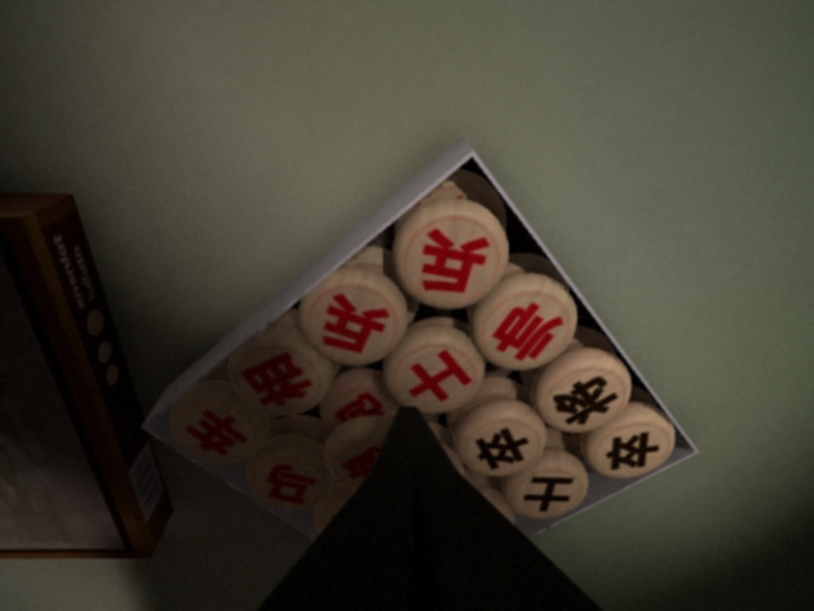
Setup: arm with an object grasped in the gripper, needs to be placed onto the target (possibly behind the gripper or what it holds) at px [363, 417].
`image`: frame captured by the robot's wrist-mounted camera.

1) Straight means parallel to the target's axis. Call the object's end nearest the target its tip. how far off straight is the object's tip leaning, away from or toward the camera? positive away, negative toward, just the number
-8°

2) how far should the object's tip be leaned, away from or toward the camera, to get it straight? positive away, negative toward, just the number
+8°

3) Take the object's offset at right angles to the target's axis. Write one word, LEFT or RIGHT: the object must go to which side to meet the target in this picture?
LEFT
